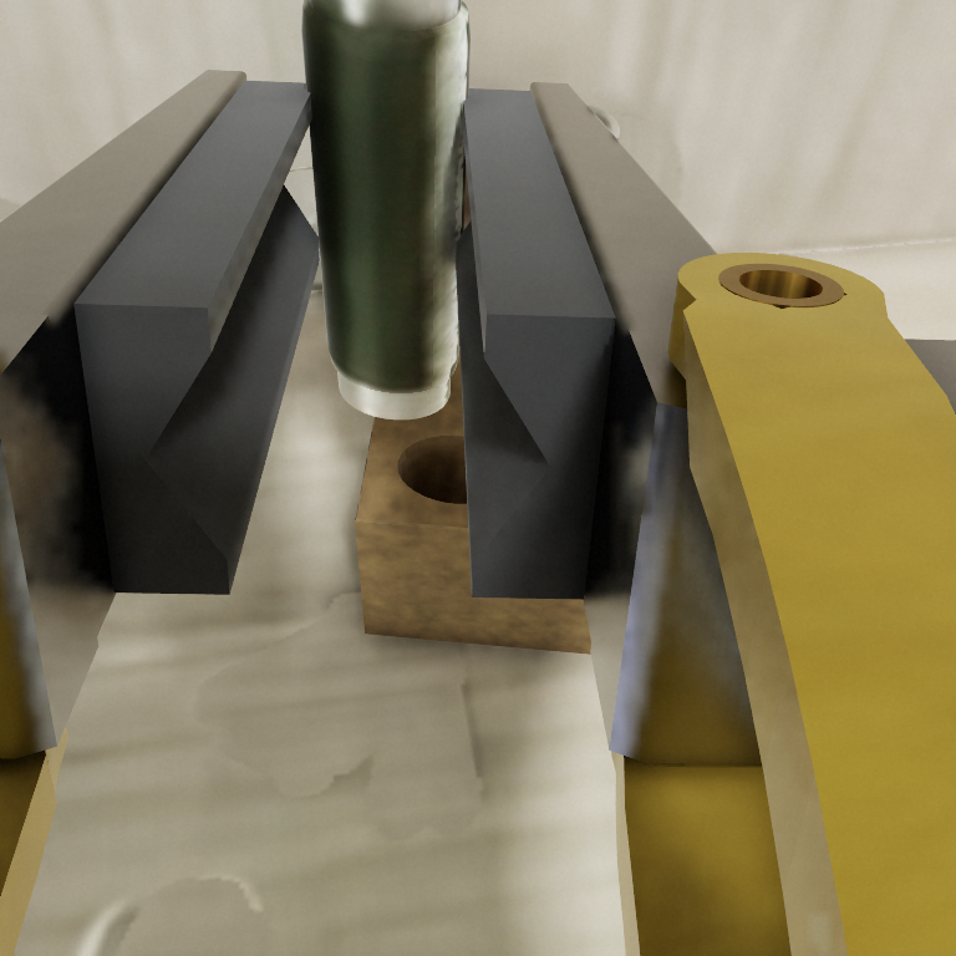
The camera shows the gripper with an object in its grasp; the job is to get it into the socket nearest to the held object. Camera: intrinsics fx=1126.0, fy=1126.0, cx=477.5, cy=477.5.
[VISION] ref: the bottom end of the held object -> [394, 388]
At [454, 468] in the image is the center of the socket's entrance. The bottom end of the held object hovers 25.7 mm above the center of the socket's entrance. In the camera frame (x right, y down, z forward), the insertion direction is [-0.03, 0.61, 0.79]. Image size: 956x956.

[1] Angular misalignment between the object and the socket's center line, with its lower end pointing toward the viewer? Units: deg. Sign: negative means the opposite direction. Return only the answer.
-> 2
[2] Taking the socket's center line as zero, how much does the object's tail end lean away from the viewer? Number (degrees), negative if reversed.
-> 2
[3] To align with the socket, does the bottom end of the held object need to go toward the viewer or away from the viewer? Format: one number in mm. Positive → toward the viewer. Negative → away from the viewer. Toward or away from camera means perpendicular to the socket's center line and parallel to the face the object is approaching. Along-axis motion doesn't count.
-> -6.4
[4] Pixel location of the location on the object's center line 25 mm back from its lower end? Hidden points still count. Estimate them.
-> [390, 241]
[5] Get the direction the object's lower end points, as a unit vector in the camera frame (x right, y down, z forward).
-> [-0.04, 0.64, 0.76]
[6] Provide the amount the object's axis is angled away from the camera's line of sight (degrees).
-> 45 degrees
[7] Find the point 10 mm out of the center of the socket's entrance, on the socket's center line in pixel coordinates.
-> [455, 427]
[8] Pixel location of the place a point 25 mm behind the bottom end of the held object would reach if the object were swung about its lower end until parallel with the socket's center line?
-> [389, 246]
